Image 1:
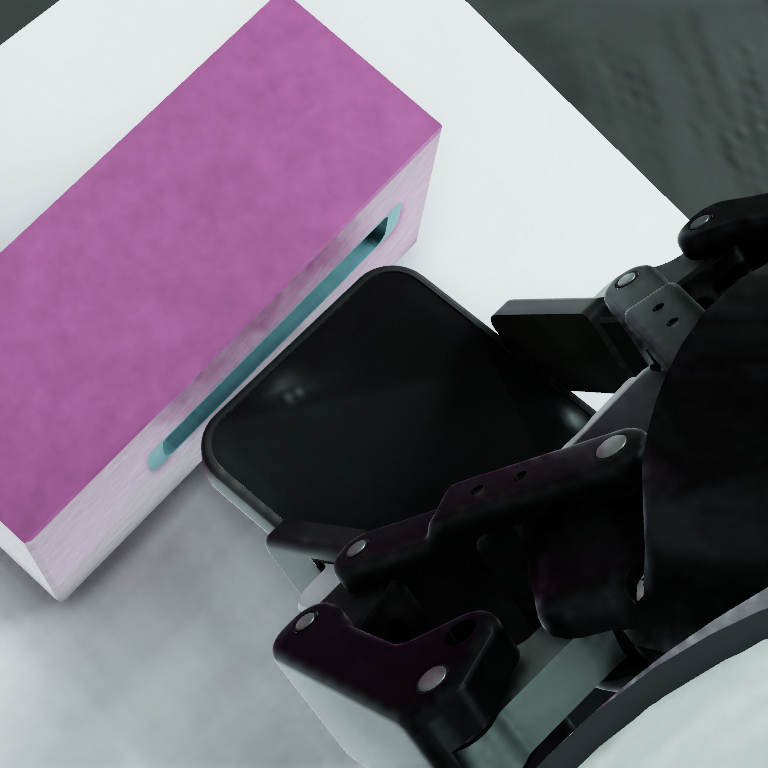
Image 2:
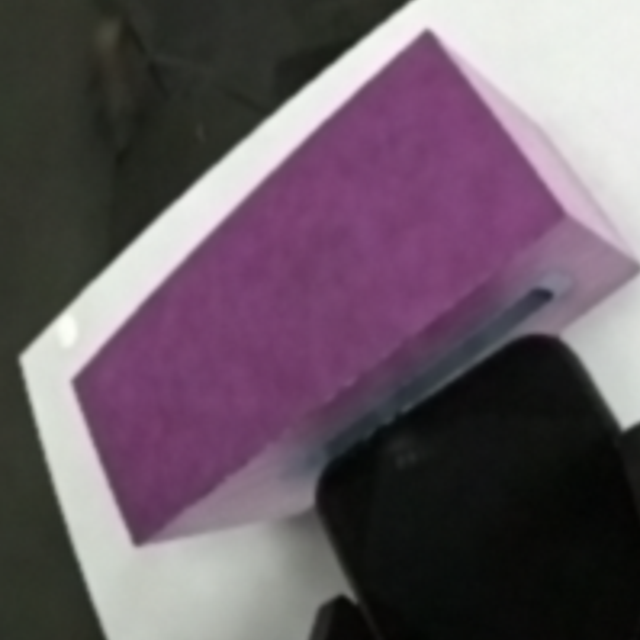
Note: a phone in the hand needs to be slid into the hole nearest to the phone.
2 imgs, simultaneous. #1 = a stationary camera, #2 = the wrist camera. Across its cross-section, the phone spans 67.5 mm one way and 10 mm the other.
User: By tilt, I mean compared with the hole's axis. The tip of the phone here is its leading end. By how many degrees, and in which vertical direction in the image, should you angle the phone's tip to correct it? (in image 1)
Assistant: 2° up
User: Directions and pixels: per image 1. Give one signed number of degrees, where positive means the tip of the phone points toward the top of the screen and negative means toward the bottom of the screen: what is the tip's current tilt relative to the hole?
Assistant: -2
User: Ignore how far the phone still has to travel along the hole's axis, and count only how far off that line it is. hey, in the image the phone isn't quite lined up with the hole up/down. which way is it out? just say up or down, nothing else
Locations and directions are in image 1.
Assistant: down
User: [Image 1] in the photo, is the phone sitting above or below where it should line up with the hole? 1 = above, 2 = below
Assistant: 2
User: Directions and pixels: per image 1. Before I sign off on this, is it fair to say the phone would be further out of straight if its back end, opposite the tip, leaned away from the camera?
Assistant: No
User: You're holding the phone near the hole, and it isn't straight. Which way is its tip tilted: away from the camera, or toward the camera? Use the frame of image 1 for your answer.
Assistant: away
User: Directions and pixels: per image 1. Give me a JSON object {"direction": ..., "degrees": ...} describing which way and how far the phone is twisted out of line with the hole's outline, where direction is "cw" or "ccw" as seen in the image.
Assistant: {"direction": "cw", "degrees": 7}
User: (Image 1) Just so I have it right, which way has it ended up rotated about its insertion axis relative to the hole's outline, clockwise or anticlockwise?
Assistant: Clockwise
